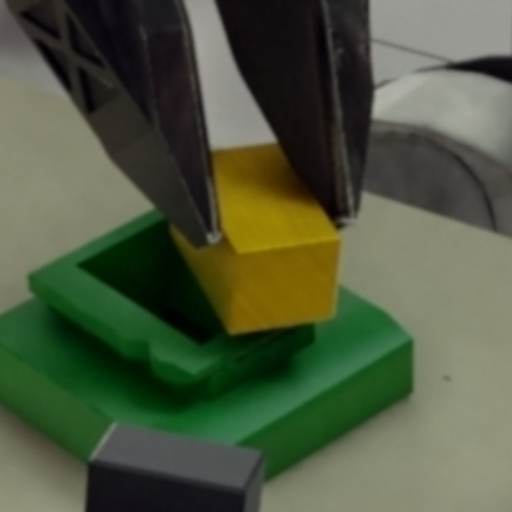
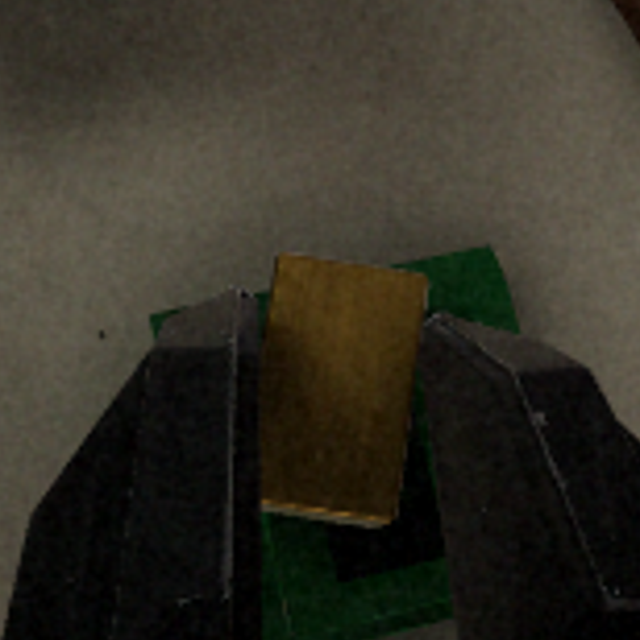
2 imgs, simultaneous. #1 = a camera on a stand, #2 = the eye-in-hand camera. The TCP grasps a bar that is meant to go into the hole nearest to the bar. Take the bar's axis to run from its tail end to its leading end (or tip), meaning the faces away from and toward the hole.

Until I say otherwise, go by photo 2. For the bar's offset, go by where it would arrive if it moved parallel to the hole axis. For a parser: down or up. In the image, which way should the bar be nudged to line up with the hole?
down

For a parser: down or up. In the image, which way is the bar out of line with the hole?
up

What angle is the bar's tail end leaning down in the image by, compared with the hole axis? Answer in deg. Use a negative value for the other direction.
-3

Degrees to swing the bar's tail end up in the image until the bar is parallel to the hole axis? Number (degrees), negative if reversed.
-3

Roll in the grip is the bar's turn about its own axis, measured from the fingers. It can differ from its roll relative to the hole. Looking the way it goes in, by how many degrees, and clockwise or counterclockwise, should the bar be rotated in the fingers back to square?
It should be rotated 9° counterclockwise back to square.

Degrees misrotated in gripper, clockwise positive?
+9°

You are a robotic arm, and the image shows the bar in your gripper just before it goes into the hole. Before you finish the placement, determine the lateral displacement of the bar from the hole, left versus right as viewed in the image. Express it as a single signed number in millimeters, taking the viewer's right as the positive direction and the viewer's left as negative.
-7.3 mm

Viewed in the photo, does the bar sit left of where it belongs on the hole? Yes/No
Yes

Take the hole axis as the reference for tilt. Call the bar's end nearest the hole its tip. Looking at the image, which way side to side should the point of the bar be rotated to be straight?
Left

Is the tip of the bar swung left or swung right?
It's swung right.

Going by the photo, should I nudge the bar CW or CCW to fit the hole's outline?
Nudge it 22° CCW.

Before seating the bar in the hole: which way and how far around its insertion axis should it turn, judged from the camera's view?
counterclockwise 22°
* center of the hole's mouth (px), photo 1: (182, 279)
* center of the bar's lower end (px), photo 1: (250, 277)
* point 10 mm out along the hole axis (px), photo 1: (179, 221)
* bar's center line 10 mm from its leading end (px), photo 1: (255, 218)
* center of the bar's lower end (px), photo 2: (326, 404)
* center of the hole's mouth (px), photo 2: (388, 465)
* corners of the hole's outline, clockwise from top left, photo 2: (286, 365), (432, 332), (488, 561), (341, 600)
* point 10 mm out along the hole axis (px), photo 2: (408, 460)
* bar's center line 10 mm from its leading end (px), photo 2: (332, 390)
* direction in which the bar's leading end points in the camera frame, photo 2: [-0.01, 0.32, 0.95]
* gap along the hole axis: 0.0017 m
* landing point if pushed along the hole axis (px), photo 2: (324, 406)
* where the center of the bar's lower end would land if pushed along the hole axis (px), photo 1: (250, 287)

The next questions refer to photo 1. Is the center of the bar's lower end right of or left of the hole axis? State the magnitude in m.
right, 0.0096 m

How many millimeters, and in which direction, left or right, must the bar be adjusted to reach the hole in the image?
9.6 mm, left
